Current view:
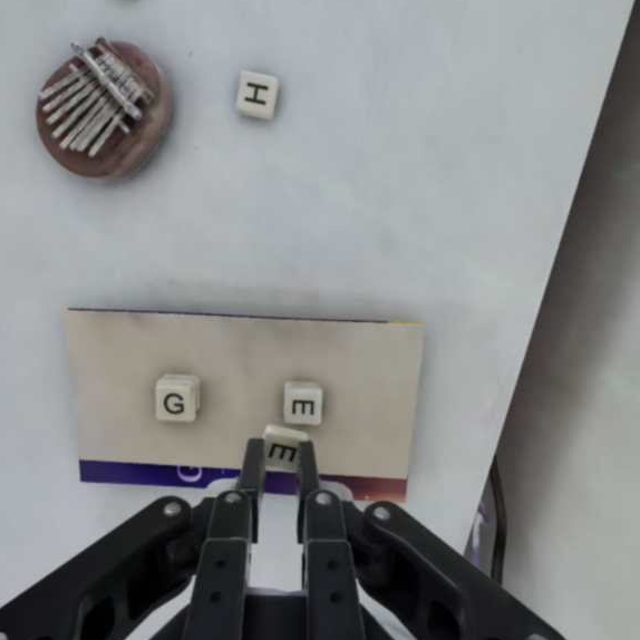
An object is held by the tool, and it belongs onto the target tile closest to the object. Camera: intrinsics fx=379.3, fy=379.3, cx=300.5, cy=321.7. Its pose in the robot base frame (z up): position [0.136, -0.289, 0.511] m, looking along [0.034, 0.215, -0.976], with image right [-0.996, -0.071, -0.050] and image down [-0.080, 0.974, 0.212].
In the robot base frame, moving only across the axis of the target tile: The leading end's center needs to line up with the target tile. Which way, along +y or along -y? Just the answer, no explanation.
-y
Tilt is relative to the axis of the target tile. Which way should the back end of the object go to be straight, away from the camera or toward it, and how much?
Toward the camera, 9.1 degrees.
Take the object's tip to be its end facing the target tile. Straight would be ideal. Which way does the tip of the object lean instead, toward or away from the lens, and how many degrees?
Toward the lens, 9.1°
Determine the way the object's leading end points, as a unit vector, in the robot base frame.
[0.08, -0.16, -0.98]
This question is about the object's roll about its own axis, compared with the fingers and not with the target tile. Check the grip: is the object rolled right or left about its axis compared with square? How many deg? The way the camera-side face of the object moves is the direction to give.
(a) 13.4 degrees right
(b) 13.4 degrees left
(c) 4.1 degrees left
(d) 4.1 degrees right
a
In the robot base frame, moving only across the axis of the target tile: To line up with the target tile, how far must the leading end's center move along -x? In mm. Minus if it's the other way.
7.8
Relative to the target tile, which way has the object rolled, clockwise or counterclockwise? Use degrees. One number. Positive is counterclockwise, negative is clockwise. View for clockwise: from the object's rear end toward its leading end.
-14.8
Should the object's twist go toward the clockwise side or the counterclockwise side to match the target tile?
counterclockwise
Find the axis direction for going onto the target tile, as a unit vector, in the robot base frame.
[0.00, 0.00, -1.00]
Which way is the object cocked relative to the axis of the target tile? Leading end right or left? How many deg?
5.4 degrees left
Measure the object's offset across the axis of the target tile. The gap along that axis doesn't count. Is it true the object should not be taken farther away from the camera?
Yes
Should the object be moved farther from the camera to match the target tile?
No
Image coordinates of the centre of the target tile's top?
x=302, y=407
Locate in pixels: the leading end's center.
x=282, y=444
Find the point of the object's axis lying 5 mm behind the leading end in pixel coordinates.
x=281, y=452
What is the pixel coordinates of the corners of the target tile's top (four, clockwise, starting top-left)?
x=284, y=389, x=322, y=391, x=320, y=425, x=284, y=423
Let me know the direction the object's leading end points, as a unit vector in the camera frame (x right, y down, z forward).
[-0.02, -0.38, 0.93]
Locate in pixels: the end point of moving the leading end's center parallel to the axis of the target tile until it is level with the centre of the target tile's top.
x=287, y=417
